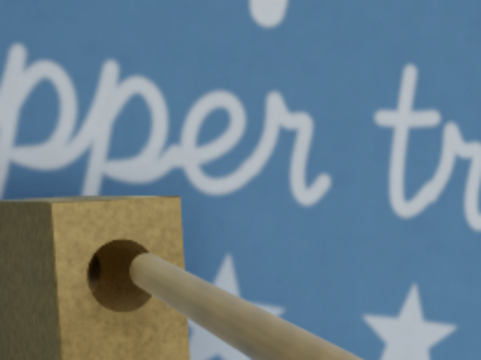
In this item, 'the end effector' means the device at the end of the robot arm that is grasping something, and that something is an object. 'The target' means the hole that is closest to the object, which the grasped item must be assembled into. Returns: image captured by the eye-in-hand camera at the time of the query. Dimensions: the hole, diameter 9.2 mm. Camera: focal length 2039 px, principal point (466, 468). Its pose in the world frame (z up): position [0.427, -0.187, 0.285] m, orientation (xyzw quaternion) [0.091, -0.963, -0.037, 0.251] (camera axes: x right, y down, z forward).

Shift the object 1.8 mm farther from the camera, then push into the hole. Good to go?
No. Tilt the object's tail end 6.2° up in the image and 6.1° farther from the camera, pivoting on its leading end. Then make that move, and guide it straight in.
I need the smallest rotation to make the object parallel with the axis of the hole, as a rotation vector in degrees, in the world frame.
[7, -5, 0]
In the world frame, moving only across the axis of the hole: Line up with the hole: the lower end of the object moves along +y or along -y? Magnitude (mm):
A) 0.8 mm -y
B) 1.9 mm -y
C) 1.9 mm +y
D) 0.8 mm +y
D
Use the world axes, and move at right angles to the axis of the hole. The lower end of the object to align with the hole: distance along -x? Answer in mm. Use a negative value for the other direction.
1.9
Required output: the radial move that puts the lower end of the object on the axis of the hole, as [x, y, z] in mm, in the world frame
[-1.9, 0.8, 0.0]
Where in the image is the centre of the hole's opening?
(122, 275)
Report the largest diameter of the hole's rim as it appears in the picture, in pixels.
74
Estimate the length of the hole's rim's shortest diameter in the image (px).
70
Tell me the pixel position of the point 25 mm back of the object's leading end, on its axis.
(198, 299)
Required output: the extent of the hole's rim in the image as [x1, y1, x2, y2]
[87, 239, 157, 312]
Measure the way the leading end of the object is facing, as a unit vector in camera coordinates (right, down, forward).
[-0.37, -0.22, 0.90]
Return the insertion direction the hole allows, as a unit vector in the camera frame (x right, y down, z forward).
[-0.48, -0.12, 0.87]
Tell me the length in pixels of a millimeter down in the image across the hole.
8.0
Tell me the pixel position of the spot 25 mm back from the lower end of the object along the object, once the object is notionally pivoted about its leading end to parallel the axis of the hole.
(223, 277)
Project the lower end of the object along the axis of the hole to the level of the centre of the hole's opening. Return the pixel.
(109, 266)
